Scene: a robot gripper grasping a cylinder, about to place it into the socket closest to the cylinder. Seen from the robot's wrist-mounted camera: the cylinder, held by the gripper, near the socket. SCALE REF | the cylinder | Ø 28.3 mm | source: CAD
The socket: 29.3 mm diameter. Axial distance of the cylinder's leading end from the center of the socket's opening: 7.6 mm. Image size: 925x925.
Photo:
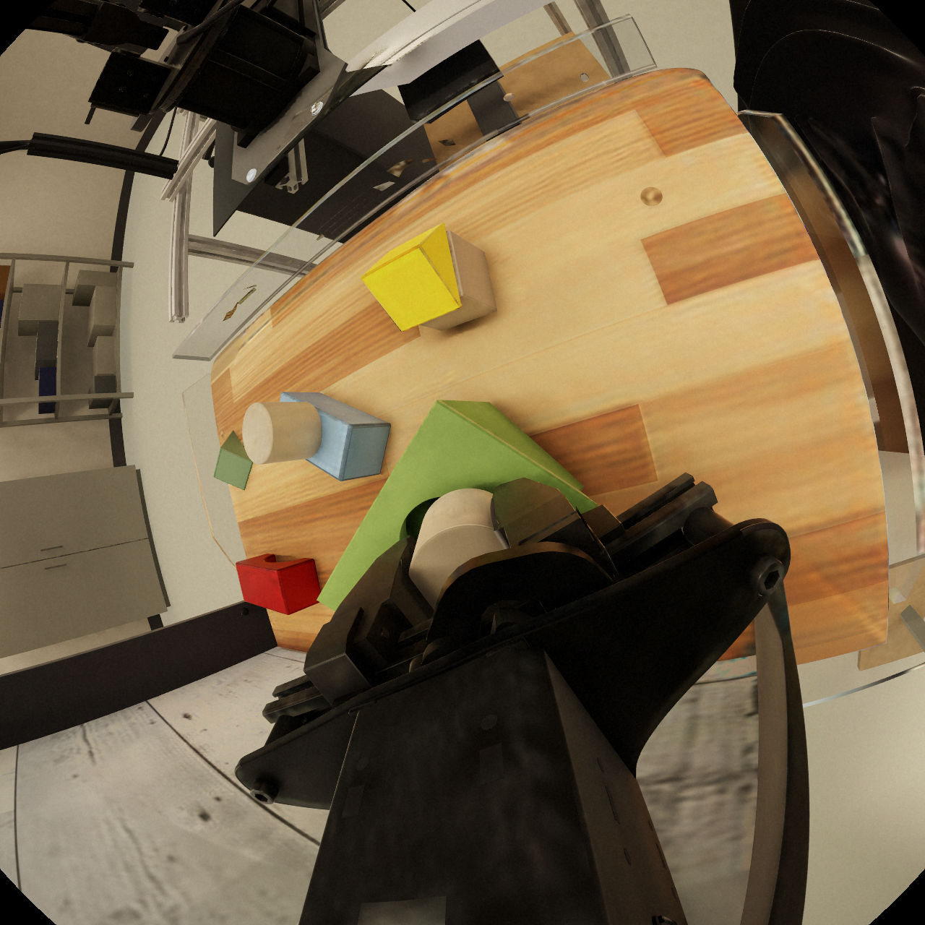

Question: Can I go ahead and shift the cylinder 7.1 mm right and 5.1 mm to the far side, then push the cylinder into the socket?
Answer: No. That move goes the wrong way. Swing the cylinder's rear end 4° to the near side, pivoting on its leading end. Move the cylinder 7.1 mm left and 5.1 mm to the far side. Then guide it straight in.
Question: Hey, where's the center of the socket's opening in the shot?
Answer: (445, 542)
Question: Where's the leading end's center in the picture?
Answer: (469, 534)
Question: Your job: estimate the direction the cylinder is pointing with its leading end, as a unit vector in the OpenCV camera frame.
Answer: [0.01, -0.22, 0.98]
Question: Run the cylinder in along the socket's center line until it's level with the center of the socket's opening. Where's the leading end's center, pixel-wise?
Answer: (468, 526)
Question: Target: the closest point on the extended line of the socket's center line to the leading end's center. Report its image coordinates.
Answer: (445, 550)
